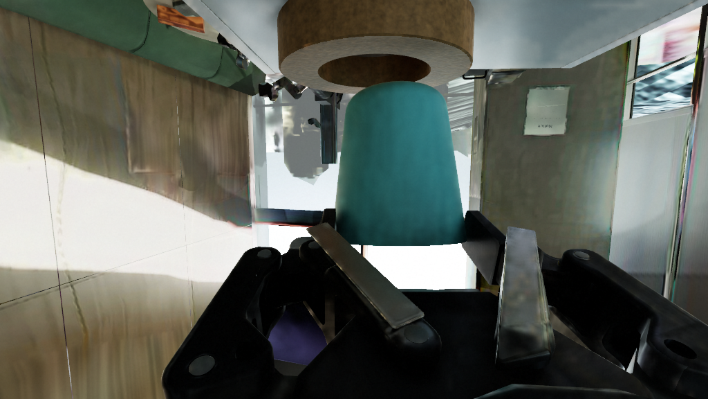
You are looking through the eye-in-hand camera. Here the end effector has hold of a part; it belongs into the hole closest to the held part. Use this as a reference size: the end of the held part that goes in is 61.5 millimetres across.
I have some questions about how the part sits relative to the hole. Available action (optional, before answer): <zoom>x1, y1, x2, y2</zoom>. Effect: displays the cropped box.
<zoom>330, 0, 660, 330</zoom>
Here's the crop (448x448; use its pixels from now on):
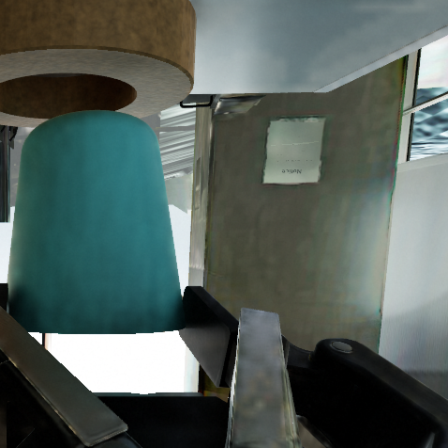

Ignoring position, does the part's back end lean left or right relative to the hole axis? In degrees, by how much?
right, 1°

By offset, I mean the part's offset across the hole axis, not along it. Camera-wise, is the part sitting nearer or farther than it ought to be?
nearer

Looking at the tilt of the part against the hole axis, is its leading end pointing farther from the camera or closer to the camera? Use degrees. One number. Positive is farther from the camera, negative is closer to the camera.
9

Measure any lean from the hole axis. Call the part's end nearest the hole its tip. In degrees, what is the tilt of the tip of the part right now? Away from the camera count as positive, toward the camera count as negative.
+9°

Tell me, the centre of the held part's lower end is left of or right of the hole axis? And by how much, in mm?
right, 12.7 mm

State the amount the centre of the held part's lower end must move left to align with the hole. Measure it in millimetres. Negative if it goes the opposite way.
12.7

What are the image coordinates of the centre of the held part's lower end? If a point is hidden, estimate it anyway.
(88, 130)

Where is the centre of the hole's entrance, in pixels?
(59, 100)

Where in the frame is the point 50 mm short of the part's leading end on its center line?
(90, 245)

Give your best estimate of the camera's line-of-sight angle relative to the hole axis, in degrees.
74°

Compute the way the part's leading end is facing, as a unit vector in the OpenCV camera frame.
[-0.01, -1.00, 0.05]

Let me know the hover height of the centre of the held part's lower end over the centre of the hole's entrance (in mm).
14.3 mm

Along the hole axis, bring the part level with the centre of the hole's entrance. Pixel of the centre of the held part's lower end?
(88, 96)

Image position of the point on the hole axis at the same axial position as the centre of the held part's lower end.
(59, 133)
